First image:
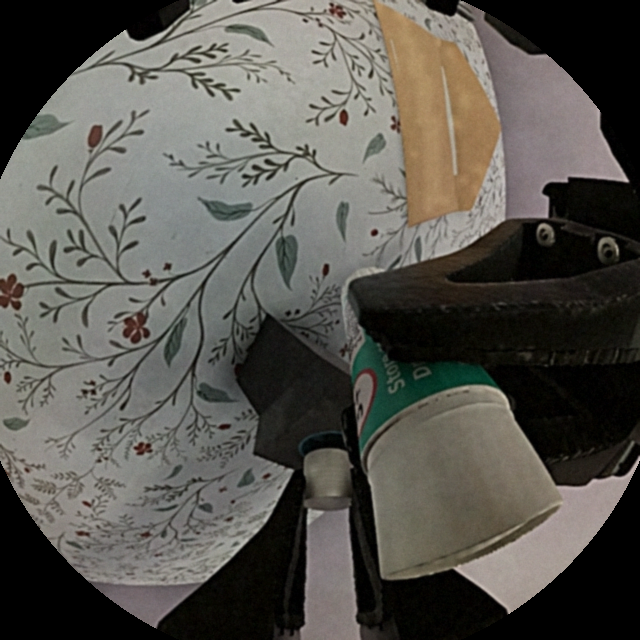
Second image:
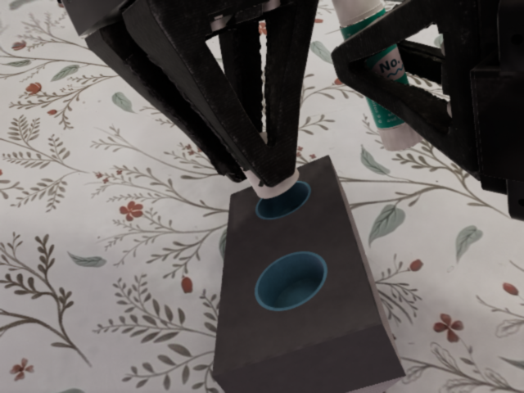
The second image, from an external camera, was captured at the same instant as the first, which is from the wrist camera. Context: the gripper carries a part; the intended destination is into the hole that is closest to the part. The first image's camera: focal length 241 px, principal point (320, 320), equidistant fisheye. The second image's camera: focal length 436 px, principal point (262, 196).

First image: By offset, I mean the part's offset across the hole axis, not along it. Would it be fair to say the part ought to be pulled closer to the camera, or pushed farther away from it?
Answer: pushed
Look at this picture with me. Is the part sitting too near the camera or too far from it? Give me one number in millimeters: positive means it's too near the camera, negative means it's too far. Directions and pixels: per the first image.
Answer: +1.8 mm
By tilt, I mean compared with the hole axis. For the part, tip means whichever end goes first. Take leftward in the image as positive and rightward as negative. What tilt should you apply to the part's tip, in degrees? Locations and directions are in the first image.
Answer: 4°
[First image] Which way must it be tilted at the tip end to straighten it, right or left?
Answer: left
